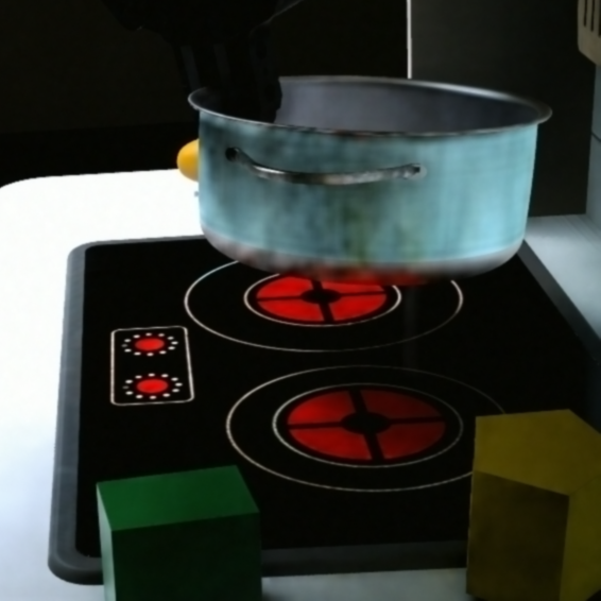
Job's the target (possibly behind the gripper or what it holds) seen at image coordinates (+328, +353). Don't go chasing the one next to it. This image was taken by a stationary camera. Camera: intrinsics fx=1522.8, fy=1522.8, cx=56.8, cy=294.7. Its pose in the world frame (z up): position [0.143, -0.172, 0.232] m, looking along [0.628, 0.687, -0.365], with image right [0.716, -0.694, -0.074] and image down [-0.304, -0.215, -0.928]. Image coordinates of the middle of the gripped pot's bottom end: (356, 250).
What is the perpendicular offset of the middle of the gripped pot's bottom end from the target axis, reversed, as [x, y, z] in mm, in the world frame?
[-7.8, 6.7, 0.0]
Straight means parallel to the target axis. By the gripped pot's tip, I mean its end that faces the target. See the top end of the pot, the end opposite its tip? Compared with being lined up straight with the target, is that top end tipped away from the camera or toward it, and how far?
Away from the camera, 6 degrees.
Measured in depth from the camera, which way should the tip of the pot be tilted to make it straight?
Away from the camera
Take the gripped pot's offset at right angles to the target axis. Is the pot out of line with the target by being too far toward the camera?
No
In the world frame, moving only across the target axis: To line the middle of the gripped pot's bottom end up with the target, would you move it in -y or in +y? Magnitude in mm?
+y, 6.7 mm
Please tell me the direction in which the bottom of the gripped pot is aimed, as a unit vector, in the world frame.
[-0.12, -0.01, -0.99]
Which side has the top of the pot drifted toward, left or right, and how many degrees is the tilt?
Right, 4°
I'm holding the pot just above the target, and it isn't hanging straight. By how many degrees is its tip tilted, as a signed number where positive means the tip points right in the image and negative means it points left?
-4°
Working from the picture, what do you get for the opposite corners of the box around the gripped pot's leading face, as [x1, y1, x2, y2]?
[216, 217, 502, 289]
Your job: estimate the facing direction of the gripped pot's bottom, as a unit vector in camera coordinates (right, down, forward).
[-0.01, 0.96, 0.28]
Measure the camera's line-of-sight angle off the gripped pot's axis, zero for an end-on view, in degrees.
76°
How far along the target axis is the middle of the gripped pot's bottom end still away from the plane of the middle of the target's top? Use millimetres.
38.8 mm
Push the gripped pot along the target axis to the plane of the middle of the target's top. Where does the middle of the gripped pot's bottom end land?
(357, 351)
